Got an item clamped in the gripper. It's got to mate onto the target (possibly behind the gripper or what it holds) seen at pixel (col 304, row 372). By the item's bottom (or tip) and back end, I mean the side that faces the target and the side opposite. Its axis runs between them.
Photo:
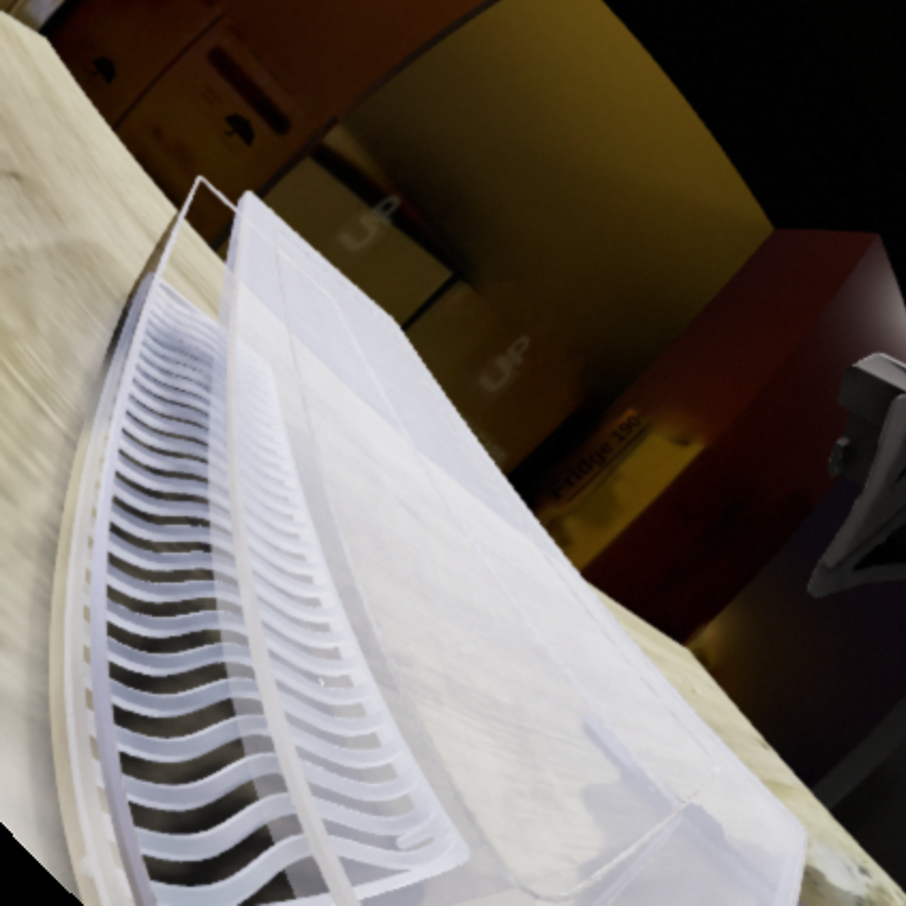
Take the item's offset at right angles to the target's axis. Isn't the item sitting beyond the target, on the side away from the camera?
No

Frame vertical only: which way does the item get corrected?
Toward the top

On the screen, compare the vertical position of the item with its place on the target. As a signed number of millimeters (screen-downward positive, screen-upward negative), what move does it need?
-27 mm

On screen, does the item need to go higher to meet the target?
Yes
